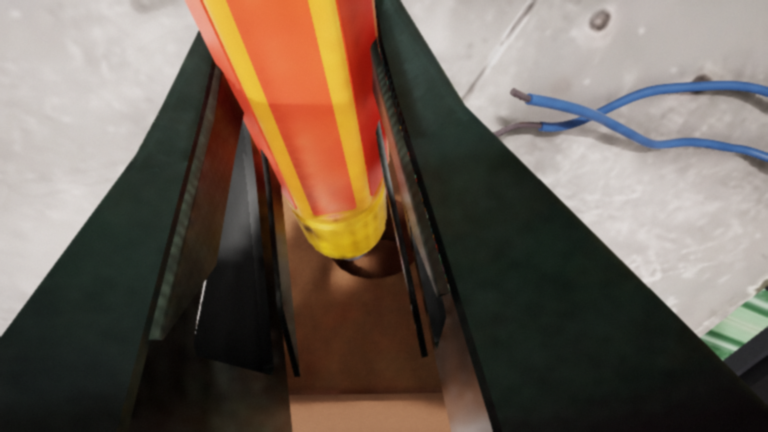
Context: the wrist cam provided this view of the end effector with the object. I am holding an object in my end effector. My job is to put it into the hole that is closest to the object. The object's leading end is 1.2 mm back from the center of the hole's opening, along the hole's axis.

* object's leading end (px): (352, 243)
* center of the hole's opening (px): (375, 235)
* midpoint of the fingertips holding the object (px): (300, 30)
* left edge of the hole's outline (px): (325, 242)
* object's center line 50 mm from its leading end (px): (320, 136)
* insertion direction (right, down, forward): [0.04, 0.60, 0.80]
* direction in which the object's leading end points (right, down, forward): [0.07, 0.44, 0.89]
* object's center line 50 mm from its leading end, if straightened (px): (328, 99)
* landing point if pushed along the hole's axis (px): (352, 246)
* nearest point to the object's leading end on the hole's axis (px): (375, 233)
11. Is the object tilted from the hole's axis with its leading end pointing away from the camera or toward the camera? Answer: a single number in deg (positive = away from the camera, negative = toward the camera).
10
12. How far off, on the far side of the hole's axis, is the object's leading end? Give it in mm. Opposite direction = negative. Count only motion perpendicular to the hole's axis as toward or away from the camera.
-2.5
